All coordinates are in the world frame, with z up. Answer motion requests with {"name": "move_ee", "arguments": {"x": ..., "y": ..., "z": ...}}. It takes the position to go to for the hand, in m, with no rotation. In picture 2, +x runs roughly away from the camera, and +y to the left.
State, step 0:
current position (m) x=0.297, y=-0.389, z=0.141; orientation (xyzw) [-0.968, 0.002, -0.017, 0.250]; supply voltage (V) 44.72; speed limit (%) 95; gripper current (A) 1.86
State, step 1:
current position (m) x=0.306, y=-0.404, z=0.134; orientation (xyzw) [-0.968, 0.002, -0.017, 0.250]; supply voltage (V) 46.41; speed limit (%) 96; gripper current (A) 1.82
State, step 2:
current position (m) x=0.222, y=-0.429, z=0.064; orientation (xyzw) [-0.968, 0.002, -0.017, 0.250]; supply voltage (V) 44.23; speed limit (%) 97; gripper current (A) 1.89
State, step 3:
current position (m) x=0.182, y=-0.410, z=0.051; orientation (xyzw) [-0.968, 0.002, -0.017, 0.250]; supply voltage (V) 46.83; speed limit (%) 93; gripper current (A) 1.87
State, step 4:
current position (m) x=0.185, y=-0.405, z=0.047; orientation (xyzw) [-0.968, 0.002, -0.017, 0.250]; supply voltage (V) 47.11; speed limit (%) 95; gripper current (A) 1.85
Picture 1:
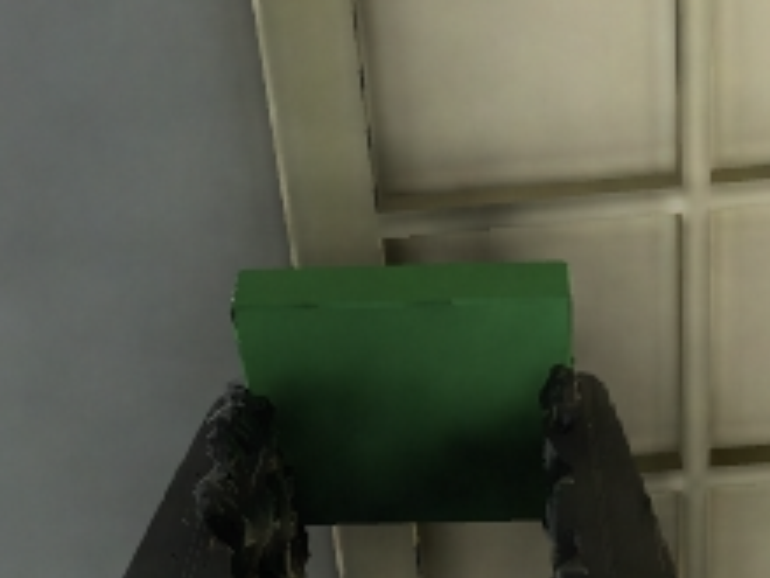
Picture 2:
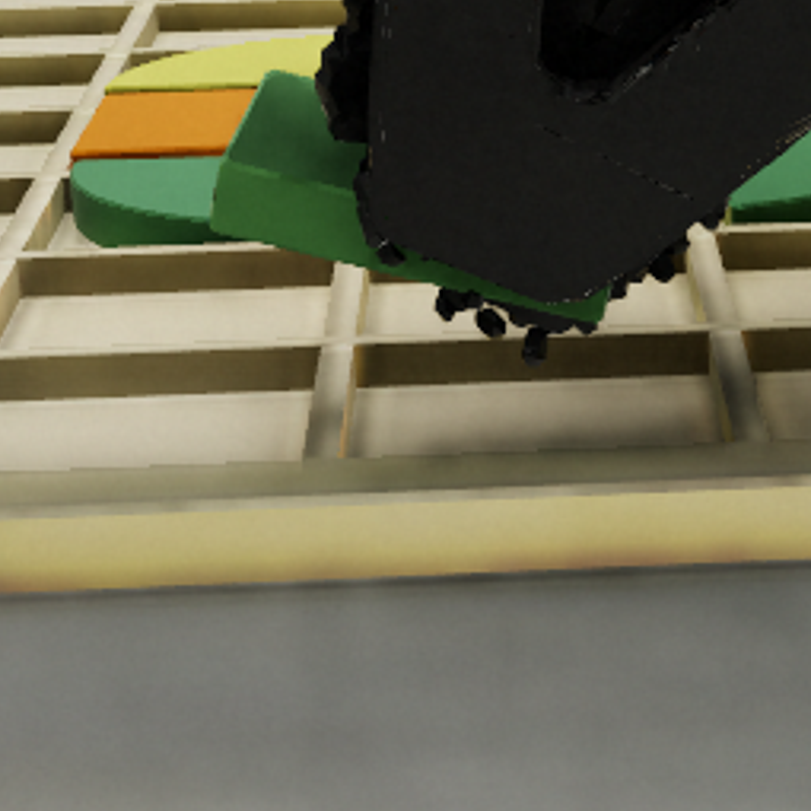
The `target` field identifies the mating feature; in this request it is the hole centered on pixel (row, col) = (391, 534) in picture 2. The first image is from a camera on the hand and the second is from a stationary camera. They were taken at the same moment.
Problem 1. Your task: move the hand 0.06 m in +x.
{"name": "move_ee", "arguments": {"x": 0.245, "y": -0.405, "z": 0.047}}
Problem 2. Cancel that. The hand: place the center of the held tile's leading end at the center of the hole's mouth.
{"name": "move_ee", "arguments": {"x": 0.196, "y": -0.412, "z": 0.031}}
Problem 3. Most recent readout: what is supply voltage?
47.11 V
